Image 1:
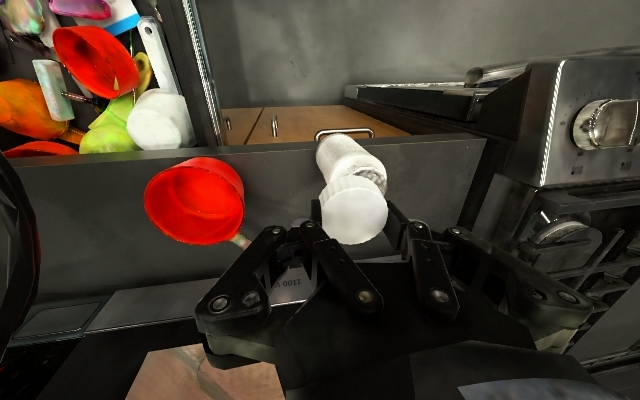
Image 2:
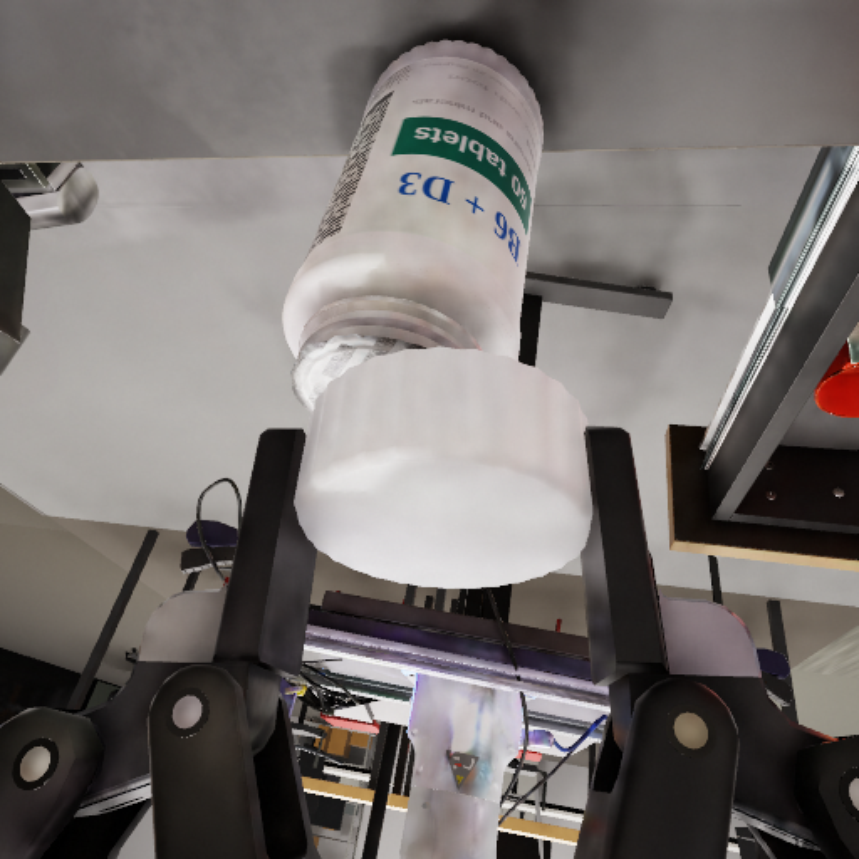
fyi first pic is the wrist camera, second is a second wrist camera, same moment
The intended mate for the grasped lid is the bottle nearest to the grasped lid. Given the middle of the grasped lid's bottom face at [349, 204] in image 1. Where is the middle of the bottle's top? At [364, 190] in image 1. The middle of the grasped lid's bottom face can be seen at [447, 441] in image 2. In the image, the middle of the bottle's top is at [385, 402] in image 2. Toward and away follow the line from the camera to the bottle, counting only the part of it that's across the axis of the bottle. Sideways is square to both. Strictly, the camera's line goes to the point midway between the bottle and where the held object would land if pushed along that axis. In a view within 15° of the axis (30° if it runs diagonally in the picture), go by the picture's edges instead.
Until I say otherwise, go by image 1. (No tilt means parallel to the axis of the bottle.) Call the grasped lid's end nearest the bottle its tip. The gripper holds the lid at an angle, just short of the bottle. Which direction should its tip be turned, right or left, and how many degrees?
Left, 6 degrees
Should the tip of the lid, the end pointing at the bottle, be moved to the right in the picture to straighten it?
No
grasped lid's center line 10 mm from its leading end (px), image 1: [351, 211]
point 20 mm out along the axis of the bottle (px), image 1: [372, 202]
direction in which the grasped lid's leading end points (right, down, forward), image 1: [-0.05, -0.51, 0.86]
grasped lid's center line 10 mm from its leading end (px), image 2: [445, 487]
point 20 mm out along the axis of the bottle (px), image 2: [363, 486]
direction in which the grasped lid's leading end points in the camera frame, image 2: [0.06, -0.81, 0.58]
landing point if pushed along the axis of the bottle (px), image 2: [456, 391]
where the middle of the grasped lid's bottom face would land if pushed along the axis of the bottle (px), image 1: [345, 197]
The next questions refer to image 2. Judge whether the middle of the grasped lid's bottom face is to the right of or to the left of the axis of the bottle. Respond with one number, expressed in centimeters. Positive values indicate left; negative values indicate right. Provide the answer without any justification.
-1.37
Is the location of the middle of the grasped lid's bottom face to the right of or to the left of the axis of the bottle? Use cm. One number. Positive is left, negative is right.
-1.37
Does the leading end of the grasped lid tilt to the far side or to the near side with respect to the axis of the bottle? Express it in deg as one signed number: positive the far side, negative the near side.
+3
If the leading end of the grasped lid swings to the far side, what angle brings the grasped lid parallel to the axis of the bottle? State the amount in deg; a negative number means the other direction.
-3
